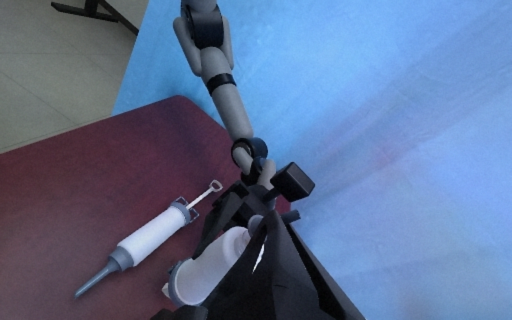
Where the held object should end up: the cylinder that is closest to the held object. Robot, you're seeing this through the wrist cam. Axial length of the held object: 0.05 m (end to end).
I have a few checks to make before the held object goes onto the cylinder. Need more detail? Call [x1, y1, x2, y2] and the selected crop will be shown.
[210, 160, 330, 280]
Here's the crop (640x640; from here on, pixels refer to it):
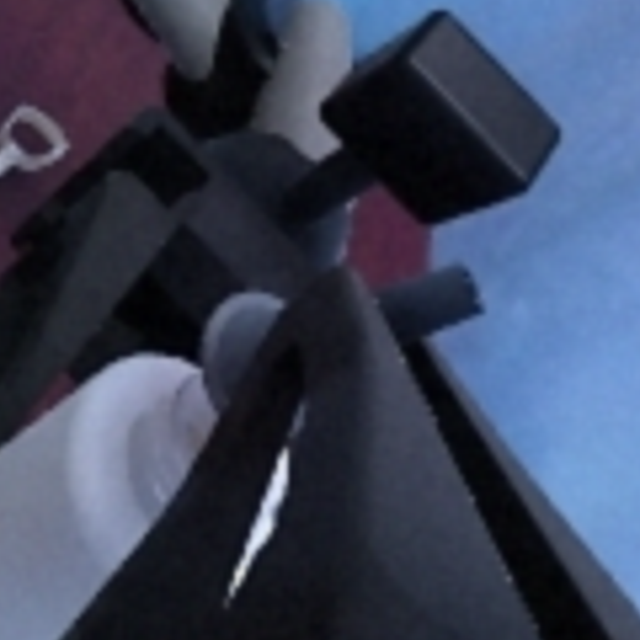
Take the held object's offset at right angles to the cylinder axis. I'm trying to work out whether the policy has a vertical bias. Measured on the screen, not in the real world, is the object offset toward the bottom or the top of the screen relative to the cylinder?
Top
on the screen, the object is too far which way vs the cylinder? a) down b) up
b
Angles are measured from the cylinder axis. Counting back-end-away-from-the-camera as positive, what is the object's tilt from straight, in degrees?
-12 degrees
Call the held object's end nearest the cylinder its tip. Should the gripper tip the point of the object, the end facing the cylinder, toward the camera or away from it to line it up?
Toward the camera
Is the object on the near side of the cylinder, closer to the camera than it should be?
Yes
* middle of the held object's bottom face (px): (259, 365)
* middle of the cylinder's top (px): (233, 440)
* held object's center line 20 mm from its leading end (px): (338, 336)
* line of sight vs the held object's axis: 37°
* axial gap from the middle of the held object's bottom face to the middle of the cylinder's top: 14.5 mm
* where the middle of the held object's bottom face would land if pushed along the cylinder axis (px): (203, 401)
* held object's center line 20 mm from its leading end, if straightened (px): (345, 309)
